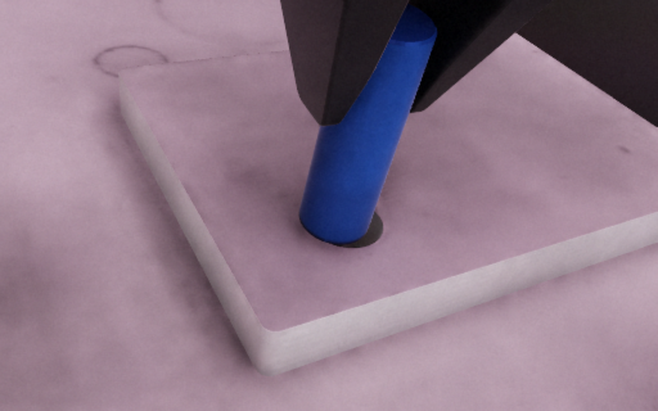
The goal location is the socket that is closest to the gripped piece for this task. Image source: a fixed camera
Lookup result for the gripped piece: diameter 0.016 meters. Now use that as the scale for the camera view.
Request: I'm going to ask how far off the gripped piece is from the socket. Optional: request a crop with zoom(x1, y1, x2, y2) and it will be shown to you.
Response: zoom(130, 0, 530, 400)
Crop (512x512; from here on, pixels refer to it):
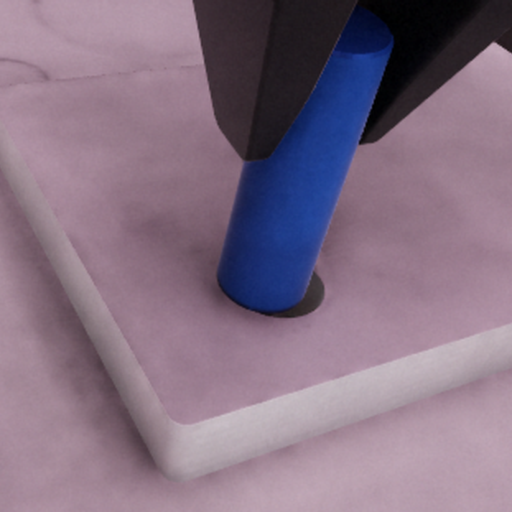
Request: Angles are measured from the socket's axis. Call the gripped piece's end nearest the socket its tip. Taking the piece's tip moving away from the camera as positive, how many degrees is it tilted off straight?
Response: 4°
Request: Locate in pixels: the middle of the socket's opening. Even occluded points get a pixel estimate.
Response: (277, 284)
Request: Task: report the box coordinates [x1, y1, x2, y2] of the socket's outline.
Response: [229, 254, 323, 317]
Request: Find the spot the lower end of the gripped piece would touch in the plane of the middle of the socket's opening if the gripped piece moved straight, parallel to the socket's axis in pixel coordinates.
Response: (259, 291)
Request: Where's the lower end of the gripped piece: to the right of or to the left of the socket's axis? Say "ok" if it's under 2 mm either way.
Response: left
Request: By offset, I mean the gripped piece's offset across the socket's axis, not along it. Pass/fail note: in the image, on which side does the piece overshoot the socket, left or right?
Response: Left
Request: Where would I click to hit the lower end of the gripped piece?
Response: (260, 281)
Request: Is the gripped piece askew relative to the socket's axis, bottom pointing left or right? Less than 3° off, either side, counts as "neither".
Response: left
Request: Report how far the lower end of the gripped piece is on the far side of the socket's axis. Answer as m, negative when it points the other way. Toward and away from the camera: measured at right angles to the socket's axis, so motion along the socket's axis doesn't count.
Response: -0.003
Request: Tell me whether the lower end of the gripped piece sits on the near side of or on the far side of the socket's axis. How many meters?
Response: 0.003 m to the near side
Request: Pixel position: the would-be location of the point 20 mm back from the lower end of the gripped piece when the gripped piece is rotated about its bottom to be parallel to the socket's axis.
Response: (279, 187)
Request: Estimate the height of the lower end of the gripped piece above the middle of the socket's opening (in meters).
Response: 0.002
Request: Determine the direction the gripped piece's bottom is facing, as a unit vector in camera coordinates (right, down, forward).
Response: [-0.20, 0.71, 0.68]
